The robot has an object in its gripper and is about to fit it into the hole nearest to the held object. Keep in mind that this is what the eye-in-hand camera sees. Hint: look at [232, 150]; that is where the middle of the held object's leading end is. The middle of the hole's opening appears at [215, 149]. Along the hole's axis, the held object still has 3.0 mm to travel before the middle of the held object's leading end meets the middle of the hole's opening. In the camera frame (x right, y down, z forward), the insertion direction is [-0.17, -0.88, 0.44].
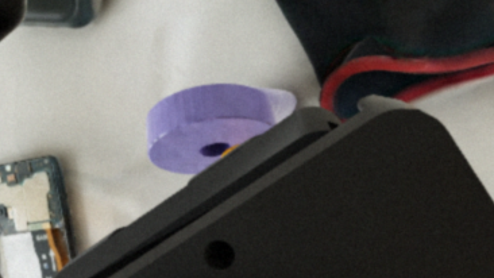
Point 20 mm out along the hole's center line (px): [222, 195]
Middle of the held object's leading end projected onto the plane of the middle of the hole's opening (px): [231, 143]
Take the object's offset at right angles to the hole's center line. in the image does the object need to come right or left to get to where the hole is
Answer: left
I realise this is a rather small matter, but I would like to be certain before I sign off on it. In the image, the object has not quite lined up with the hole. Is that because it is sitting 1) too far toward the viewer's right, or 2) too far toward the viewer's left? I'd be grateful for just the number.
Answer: 1
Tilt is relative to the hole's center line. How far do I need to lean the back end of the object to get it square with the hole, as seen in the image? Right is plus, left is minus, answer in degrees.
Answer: -16°
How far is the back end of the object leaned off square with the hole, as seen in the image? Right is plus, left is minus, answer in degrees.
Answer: 16°
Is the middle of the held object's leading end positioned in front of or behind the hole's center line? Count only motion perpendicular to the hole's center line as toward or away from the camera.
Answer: In front
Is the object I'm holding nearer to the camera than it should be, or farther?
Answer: It's nearer than it should be.
